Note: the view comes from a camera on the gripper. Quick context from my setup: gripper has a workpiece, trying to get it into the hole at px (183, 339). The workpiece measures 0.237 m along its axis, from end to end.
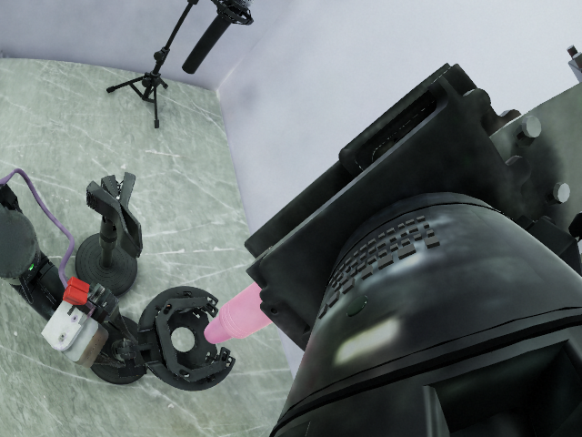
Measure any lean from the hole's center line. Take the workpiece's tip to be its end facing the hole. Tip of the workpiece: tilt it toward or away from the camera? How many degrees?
Away, 15°
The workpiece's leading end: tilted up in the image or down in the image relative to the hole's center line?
down
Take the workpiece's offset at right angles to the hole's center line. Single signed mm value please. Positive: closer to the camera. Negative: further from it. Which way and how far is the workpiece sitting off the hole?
-8.9
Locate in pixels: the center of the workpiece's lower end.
(211, 335)
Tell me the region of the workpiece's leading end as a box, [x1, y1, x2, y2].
[203, 327, 218, 344]
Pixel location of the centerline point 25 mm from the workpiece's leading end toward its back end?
(227, 325)
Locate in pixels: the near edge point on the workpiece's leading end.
(203, 336)
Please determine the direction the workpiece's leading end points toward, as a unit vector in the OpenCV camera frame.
[-0.72, 0.60, 0.35]
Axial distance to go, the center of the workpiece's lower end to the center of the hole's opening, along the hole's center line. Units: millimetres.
Unclear from this far: about 36 to 66 mm. A closer look would help.
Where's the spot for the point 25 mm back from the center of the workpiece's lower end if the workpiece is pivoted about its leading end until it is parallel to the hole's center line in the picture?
(222, 333)
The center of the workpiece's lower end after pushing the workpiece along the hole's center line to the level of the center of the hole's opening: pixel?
(191, 338)
